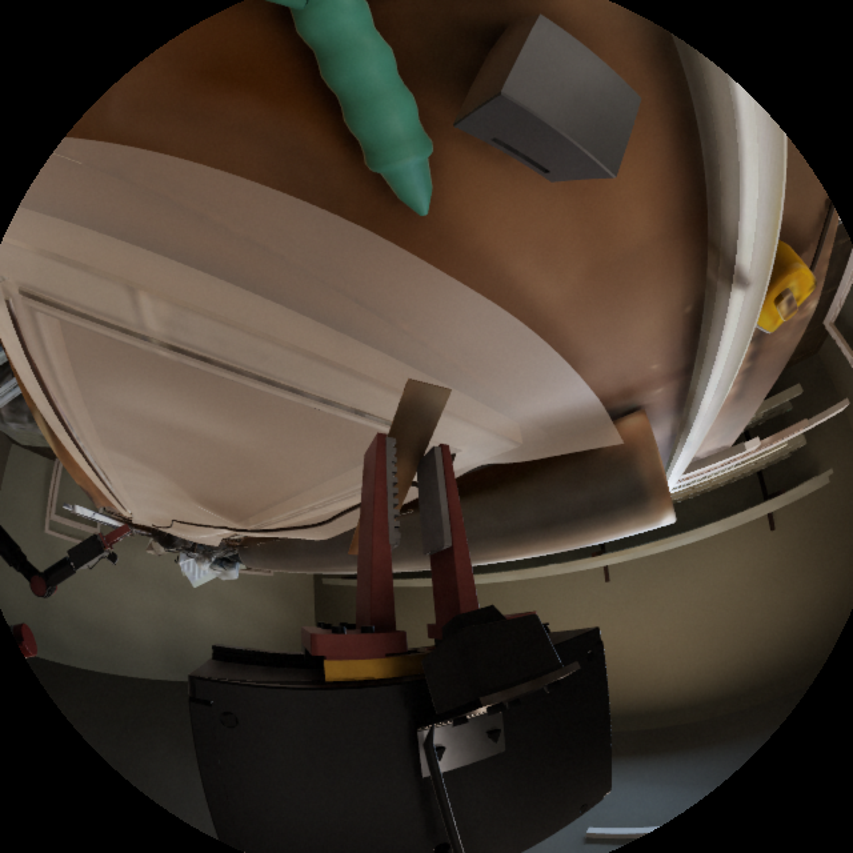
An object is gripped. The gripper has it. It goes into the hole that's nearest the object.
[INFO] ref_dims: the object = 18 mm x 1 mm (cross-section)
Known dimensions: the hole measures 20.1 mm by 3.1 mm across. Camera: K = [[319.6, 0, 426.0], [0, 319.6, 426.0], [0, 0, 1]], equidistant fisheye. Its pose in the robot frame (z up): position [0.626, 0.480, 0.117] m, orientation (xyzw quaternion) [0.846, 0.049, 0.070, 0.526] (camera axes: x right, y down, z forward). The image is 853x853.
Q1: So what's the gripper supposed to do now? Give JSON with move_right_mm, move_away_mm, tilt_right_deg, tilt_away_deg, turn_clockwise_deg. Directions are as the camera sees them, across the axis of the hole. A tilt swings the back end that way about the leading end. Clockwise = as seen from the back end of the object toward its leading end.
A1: {"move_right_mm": -0.2, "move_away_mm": -19.7, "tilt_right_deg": 0, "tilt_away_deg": 1, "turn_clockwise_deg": 3}
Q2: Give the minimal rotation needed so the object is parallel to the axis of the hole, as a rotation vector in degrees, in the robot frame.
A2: [1, 0, 1]
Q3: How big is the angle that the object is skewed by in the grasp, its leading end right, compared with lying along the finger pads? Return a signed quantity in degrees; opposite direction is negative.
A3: 0
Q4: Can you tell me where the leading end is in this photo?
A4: (430, 384)
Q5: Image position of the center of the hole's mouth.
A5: (521, 155)
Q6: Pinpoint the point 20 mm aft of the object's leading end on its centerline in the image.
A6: (413, 428)
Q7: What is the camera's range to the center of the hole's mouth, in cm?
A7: 10.4 cm
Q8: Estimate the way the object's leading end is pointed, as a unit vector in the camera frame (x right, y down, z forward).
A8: [0.35, -0.83, -0.43]
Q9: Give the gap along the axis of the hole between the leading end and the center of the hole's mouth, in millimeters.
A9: 84
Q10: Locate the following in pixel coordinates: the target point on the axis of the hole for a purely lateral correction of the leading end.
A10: (422, 402)
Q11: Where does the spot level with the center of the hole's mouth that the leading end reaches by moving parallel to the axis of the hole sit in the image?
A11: (514, 176)
